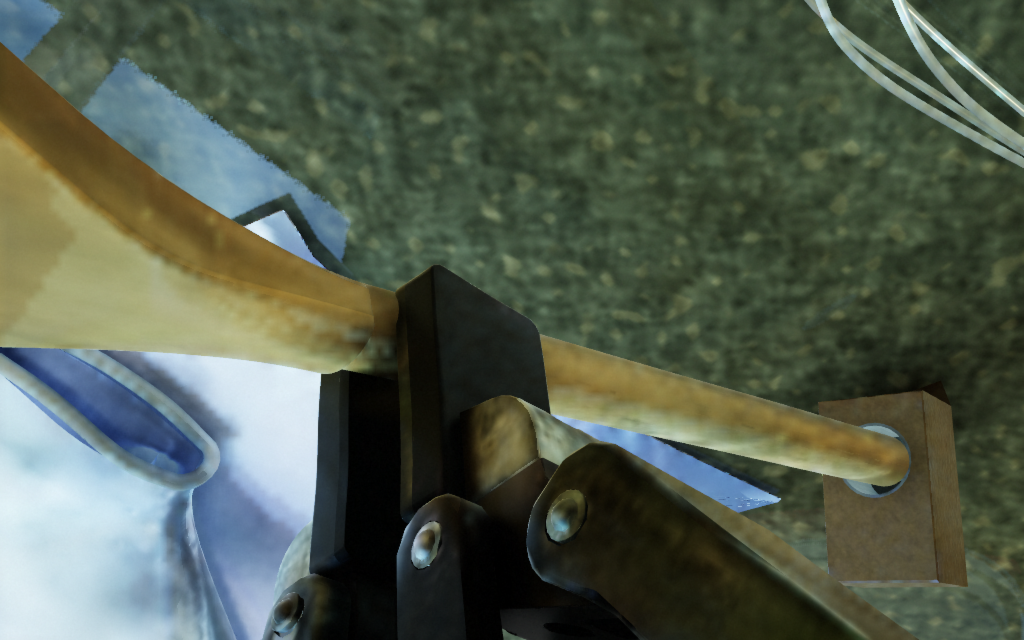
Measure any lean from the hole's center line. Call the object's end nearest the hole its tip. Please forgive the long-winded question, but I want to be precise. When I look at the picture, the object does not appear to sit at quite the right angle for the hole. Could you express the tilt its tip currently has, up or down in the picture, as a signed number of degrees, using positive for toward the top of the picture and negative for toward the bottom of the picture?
+2°
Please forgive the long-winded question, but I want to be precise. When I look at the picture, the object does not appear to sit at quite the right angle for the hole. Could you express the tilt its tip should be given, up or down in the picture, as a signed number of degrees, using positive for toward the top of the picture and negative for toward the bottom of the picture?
-2°
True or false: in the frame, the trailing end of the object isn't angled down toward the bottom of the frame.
False
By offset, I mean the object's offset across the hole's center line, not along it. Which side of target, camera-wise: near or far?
Near.
